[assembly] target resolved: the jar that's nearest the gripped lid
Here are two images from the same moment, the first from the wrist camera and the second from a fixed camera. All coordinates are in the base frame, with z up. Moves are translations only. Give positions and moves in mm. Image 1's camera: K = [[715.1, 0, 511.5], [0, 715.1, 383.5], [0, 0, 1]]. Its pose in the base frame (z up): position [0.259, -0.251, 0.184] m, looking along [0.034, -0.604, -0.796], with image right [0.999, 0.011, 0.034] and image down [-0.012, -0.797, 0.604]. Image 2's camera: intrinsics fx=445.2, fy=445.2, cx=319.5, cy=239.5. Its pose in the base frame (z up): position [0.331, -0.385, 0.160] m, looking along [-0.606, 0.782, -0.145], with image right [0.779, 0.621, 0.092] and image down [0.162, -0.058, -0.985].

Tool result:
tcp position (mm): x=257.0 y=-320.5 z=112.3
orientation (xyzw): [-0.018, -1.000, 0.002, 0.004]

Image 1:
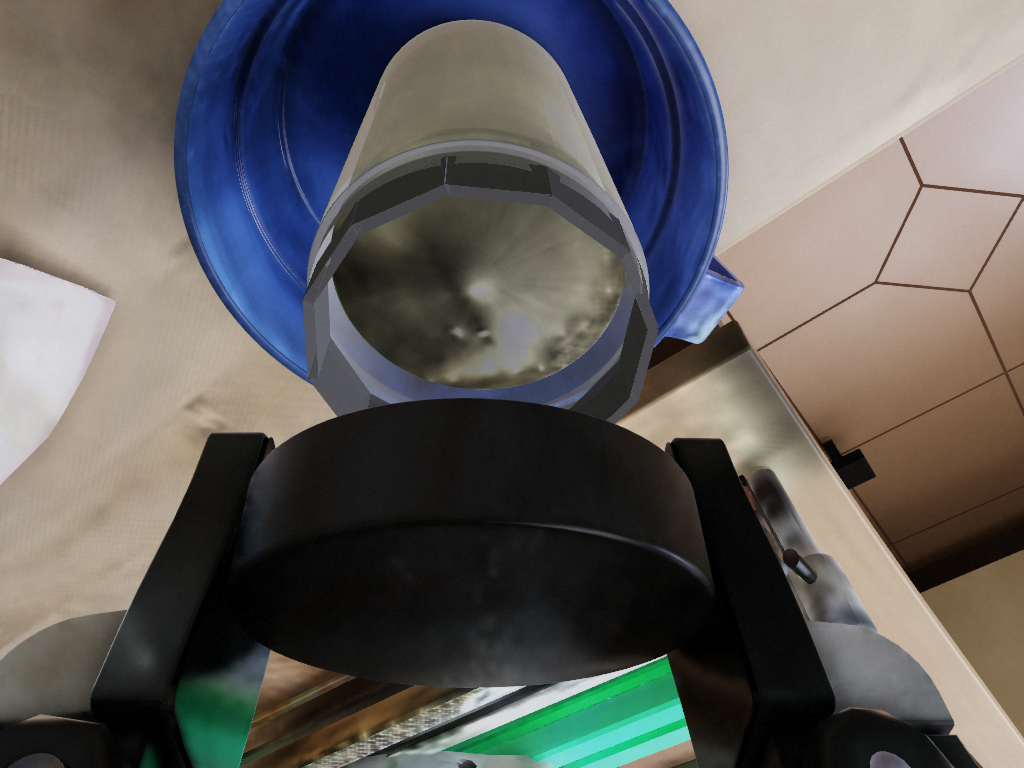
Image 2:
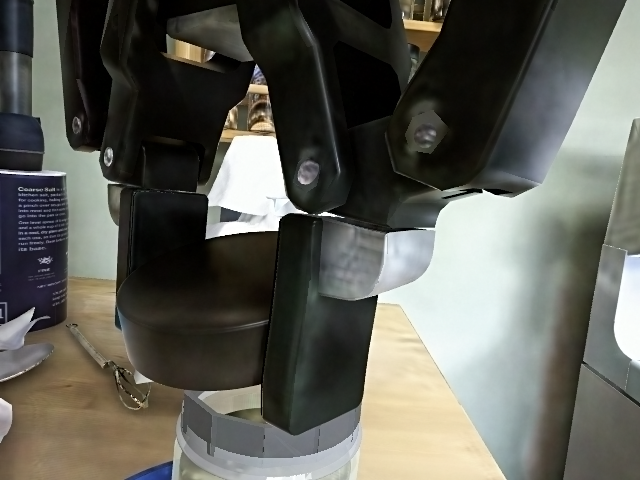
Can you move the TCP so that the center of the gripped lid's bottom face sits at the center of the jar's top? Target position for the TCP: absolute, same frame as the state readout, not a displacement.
x=257.8 y=-308.6 z=94.4
